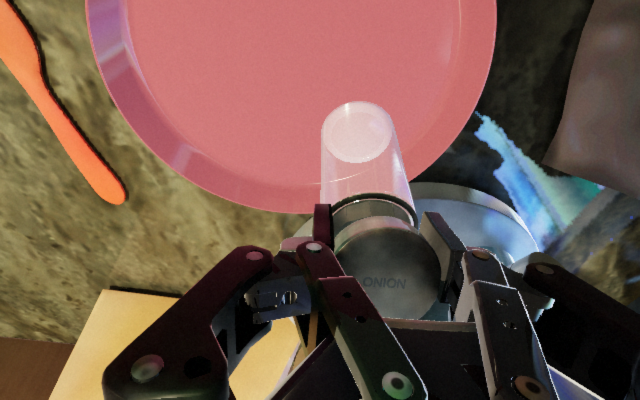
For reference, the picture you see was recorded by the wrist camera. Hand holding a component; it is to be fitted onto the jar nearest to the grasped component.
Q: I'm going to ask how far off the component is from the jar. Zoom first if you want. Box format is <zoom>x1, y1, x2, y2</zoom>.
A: <zoom>270, 160, 460, 350</zoom>
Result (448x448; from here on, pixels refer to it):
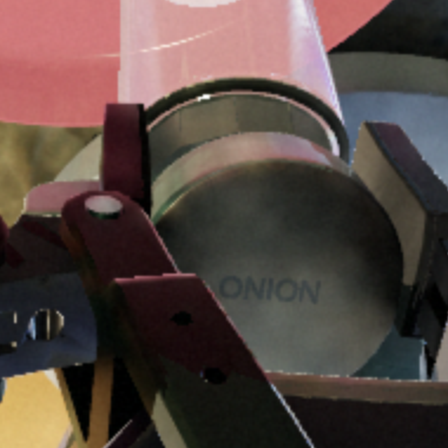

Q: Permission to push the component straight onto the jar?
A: No. Swing the component's rear end 6.3° left and 26.3° to the far side, pivoting on its leading end. Move the component 1.9 mm left. Then guide it straight on.
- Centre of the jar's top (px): (237, 206)
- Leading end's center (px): (254, 252)
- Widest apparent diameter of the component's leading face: 256 px
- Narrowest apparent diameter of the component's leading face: 230 px
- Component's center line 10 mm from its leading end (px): (265, 280)
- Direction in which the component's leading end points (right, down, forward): [-0.03, -0.27, 0.96]
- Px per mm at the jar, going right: 5.6
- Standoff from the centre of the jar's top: 10.7 mm
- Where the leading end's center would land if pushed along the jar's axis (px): (248, 204)
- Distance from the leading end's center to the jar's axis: 1.9 mm
